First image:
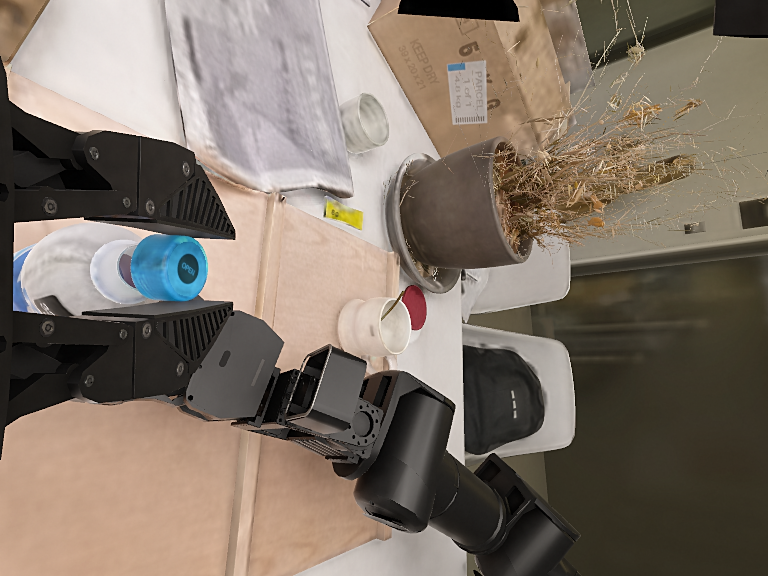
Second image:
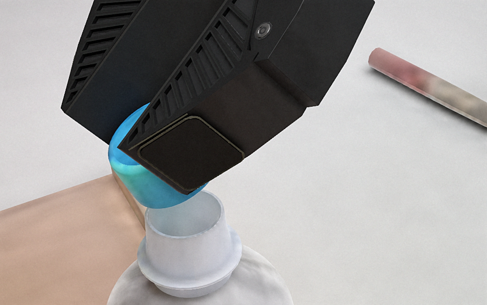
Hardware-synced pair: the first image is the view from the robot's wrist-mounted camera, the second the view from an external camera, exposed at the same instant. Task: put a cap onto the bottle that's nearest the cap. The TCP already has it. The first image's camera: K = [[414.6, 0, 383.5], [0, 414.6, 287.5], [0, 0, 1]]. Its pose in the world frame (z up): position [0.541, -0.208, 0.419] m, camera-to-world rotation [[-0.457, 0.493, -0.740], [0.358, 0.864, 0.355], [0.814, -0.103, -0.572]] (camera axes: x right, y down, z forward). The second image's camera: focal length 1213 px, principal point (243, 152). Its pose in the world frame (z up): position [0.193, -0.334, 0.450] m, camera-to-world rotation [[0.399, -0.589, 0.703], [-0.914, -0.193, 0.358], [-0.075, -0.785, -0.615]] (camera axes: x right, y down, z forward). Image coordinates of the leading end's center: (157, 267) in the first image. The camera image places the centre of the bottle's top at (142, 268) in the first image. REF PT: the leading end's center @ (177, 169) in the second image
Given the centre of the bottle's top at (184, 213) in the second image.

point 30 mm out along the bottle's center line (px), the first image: (174, 259)
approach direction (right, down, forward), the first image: [-0.81, 0.10, 0.57]
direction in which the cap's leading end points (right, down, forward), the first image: [-0.97, -0.06, 0.24]
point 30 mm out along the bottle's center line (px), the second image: (173, 136)
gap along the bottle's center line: 0.0159 m
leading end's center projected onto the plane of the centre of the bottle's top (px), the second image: (183, 209)
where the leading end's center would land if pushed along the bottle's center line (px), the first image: (141, 271)
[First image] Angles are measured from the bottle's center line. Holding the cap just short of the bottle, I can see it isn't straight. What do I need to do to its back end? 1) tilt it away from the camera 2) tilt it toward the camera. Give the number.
2
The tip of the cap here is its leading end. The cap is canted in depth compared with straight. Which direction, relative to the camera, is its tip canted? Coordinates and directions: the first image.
Toward the camera
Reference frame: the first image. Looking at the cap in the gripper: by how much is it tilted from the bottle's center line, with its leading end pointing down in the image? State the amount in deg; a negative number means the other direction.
-15
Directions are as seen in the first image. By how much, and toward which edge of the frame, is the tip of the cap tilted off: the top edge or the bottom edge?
15° toward the top edge
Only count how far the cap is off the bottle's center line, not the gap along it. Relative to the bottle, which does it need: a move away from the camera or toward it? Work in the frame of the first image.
away
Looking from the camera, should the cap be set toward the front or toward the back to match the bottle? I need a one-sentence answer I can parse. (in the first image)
It should be set toward the back.
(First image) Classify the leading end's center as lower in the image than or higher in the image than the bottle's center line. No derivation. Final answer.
lower
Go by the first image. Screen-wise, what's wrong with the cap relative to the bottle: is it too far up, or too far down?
It's too far down on the screen.
